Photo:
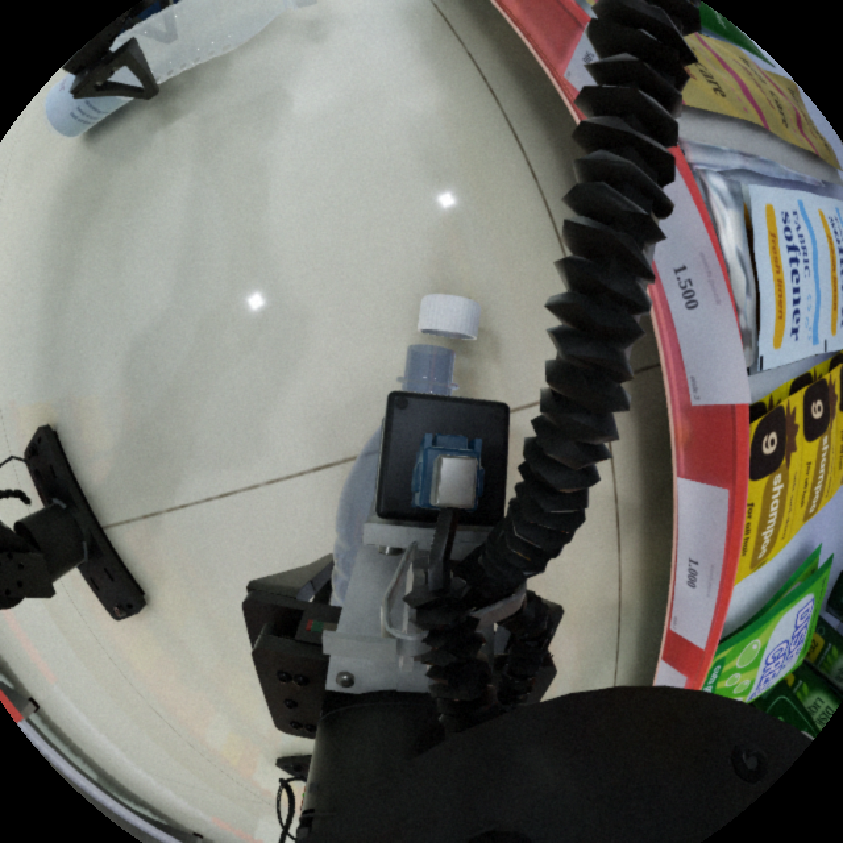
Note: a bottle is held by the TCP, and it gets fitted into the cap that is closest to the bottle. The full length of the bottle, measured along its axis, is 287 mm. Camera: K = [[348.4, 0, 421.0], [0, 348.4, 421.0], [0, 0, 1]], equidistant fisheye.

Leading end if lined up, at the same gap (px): (444,351)
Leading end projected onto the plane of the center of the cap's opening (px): (433,333)
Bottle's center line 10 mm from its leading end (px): (429,369)
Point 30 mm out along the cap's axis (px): (438,393)
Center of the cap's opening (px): (447,334)
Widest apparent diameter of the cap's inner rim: 55 px
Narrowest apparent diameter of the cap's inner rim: 6 px
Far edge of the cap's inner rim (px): (446,336)
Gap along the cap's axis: 0.87 cm
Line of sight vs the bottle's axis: 78.1°

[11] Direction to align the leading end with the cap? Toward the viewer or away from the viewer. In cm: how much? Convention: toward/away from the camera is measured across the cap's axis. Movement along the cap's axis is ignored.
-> Hard to tell from this view: somewhere between 1.10 cm toward and 1.40 cm away. I'd look again from closer, or from another side.

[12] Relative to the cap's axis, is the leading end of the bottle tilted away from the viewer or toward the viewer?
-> Away

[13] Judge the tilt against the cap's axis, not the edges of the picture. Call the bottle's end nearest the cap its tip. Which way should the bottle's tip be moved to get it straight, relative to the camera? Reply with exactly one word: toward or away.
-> toward
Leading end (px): (431,350)
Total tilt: 8.7°
